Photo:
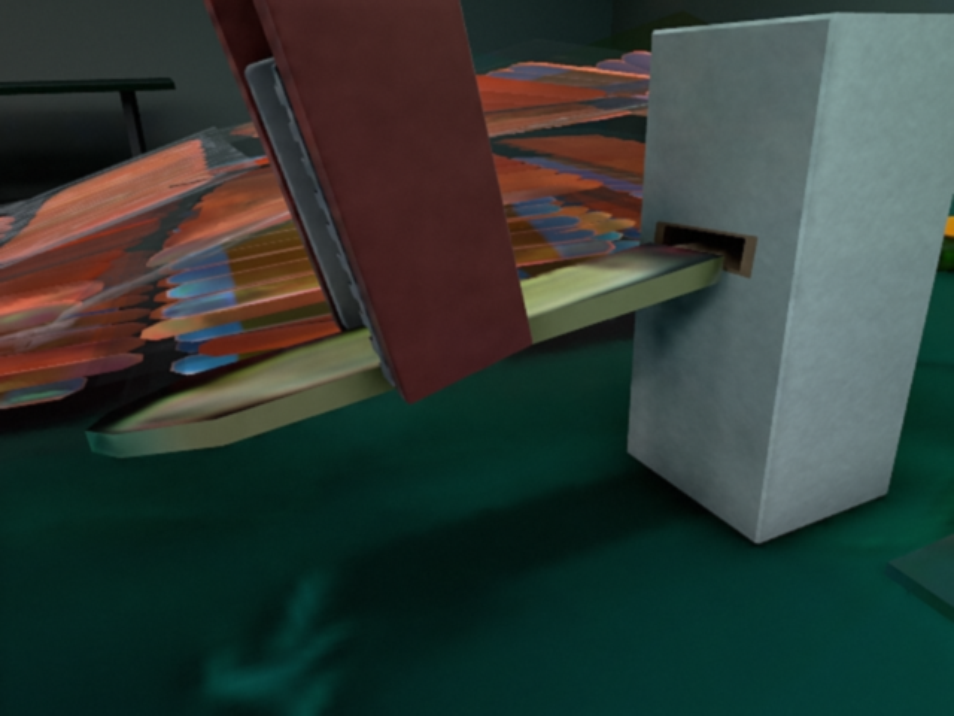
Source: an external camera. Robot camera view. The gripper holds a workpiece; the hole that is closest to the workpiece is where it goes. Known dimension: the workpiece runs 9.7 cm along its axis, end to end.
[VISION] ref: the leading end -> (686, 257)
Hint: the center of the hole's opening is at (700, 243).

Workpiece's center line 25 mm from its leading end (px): (564, 295)
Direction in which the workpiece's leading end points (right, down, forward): [0.89, -0.29, 0.35]
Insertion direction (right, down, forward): [0.90, -0.18, 0.40]
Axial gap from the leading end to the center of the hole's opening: 1 mm
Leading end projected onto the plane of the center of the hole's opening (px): (692, 256)

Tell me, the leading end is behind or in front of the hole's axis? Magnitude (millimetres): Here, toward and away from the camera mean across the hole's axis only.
Behind, 2 mm

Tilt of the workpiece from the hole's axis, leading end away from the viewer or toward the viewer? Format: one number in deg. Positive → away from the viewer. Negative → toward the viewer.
-2

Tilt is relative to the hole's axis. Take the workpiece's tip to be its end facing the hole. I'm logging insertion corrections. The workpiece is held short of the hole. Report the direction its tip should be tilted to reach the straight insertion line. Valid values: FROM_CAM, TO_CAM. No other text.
FROM_CAM

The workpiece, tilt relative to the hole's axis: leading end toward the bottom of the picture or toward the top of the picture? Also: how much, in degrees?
Up, 6°

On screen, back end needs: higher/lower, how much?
Higher, 6°
